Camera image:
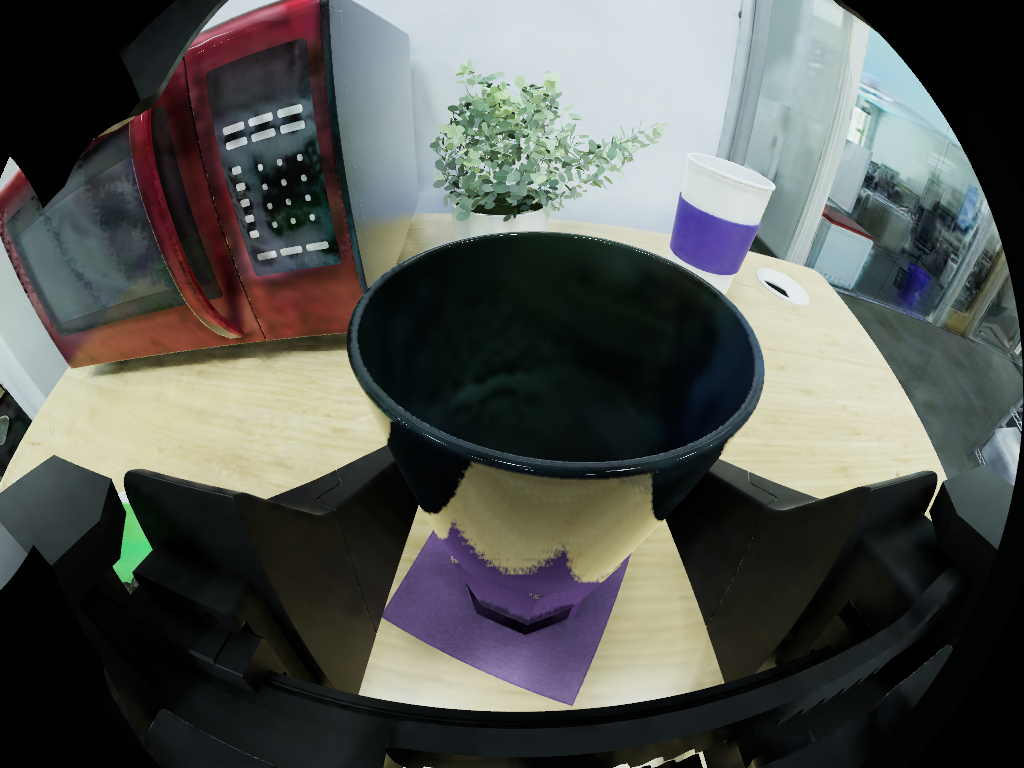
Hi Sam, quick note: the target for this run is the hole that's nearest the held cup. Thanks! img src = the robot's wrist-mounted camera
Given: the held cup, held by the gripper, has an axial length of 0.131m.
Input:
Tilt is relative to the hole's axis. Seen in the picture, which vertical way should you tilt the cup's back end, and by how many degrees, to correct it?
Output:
Down, 6°
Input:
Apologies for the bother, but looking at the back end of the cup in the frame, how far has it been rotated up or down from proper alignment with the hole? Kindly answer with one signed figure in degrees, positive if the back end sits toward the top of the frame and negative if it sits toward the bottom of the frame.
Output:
+6°
